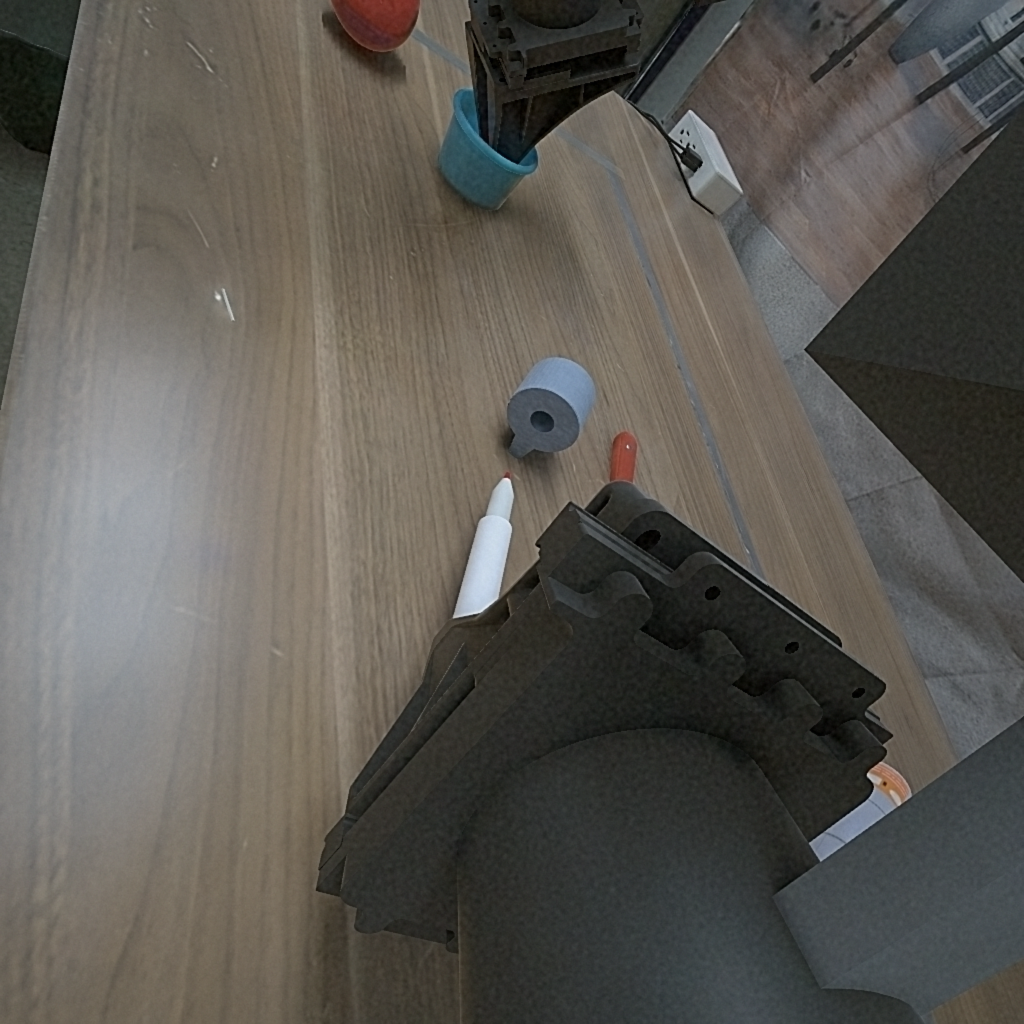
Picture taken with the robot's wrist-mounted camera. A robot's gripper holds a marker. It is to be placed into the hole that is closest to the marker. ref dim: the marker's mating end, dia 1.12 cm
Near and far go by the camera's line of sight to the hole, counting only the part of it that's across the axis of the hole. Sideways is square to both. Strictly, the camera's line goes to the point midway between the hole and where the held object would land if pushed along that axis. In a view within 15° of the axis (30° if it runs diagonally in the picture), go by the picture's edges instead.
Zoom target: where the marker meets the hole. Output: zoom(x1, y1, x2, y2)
zoom(430, 380, 610, 560)
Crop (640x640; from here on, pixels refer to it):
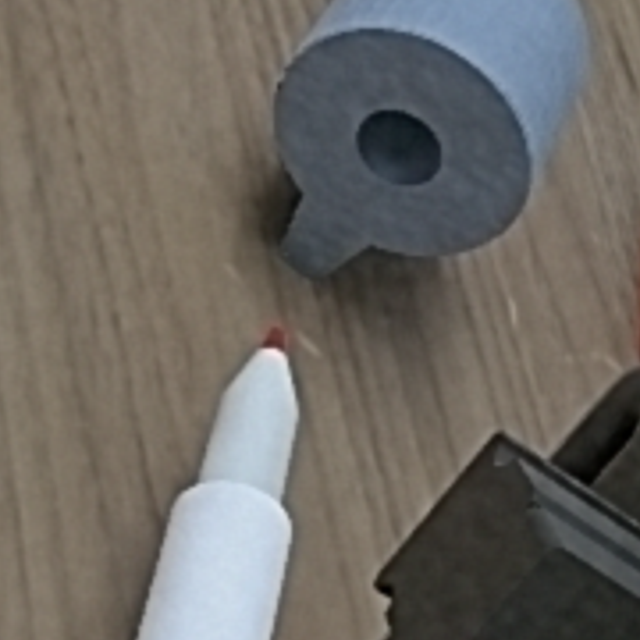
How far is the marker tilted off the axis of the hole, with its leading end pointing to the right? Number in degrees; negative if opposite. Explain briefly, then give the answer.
Leading end at [278, 328]
50 mm back along its center line: [215, 589]
If it were straight, that would be at [129, 577]
The difference has a component of 80.4 px to the right
At about 7.89 px/mm, that's 80.4 / 7.89 = 10.2 mm
Its back end leans asin(10.2 / 50) = 12° that way, so its leading end points to the left
=> -12
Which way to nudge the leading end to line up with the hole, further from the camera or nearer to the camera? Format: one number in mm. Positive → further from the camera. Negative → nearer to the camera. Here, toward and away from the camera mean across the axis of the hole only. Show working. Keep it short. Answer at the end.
Leading end at [278, 328], hole at [398, 148]
Gap along the axis ≈ 43.7 mm
Pushed straight in, it lands at [380, 157]
Its miss has a component of 17.2 px further from the camera
Scale that way ≈ 4.79 px/mm
Offset = 17.2 / 4.79 = 3.6 mm
=> -3.6
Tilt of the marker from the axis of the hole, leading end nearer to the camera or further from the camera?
further
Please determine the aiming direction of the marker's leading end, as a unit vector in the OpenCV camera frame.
[0.15, -0.71, 0.68]
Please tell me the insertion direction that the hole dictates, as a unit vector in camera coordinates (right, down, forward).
[0.37, -0.69, 0.62]
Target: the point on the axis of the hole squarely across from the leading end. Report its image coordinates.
[297, 320]
